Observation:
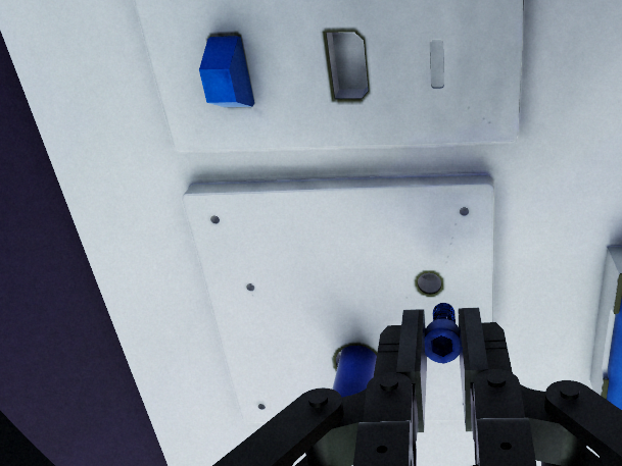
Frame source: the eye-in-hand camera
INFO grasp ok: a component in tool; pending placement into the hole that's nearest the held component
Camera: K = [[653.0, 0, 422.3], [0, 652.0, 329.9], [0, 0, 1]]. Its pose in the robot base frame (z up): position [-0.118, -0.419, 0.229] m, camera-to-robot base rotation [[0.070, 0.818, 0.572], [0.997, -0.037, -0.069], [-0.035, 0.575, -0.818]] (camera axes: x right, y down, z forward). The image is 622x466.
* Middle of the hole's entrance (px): (429, 283)
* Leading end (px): (443, 312)
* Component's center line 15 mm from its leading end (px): (443, 329)
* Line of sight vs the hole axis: 31°
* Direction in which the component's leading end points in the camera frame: [0.04, -0.41, 0.91]
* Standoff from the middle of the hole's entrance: 20.0 mm
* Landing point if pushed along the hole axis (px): (444, 283)
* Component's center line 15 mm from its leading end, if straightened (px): (443, 336)
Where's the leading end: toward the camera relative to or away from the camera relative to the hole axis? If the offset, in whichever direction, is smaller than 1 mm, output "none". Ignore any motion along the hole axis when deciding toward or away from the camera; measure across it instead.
none
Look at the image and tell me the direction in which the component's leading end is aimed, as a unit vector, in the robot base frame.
[0.19, 0.00, -0.98]
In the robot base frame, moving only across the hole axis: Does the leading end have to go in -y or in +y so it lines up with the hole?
-y
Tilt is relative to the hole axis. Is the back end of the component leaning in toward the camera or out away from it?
toward
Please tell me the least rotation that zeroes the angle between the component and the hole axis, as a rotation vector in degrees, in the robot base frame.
[0, 11, 0]
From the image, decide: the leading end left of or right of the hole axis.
Right
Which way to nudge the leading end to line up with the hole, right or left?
Left
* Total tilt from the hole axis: 11°
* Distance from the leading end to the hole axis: 5.5 mm
